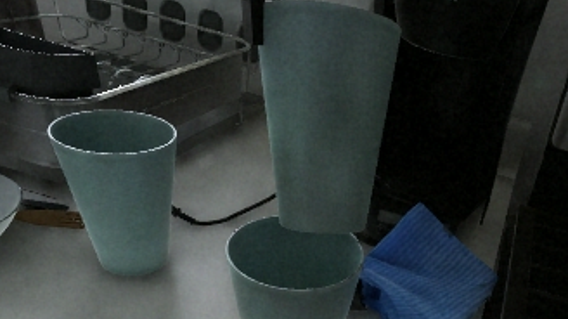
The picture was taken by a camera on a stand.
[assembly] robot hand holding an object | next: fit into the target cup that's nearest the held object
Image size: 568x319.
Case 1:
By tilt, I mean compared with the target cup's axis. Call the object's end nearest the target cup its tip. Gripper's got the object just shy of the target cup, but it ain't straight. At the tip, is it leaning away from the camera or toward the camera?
Toward
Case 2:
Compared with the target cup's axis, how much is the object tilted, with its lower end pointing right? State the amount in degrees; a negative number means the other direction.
3
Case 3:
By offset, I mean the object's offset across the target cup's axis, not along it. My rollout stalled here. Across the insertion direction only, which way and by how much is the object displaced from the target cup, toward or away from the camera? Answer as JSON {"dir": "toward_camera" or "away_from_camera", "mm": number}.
{"dir": "away_from_camera", "mm": 8.2}
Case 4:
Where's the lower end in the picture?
[323, 227]
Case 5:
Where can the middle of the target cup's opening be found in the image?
[298, 249]
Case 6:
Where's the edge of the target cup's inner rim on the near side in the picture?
[293, 289]
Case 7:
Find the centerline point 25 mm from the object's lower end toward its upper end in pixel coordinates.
[324, 190]
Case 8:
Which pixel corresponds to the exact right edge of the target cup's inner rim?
[362, 254]
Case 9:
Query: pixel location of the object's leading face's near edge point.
[322, 234]
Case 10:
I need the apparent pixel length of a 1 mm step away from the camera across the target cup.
0.8
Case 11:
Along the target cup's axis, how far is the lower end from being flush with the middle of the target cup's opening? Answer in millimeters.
13.4 mm
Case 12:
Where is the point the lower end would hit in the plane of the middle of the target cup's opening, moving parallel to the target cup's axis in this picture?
[321, 244]
